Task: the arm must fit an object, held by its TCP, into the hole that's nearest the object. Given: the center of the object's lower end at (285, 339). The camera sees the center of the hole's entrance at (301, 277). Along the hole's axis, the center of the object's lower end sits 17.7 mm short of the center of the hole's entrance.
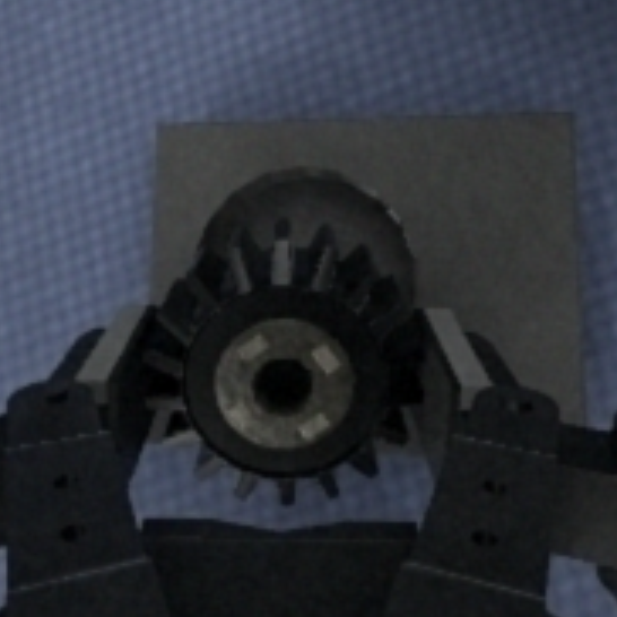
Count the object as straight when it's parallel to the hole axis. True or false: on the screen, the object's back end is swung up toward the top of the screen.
False

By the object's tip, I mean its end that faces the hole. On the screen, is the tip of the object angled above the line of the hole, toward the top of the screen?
Yes

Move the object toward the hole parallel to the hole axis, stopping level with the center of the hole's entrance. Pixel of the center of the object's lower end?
(299, 337)

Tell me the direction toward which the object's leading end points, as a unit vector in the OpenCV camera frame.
[0.00, -0.19, 0.98]

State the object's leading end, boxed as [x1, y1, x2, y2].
[161, 217, 409, 455]

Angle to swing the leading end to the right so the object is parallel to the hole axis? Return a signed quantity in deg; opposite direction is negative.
9

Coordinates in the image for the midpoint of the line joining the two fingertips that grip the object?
(285, 358)

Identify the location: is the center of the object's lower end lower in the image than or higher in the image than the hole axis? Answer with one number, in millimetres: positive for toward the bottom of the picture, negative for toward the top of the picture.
13.8

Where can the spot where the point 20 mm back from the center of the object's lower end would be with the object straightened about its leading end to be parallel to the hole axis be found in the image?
(265, 342)

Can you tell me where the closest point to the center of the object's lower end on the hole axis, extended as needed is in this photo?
(287, 273)

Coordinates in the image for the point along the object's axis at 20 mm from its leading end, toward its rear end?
(284, 380)
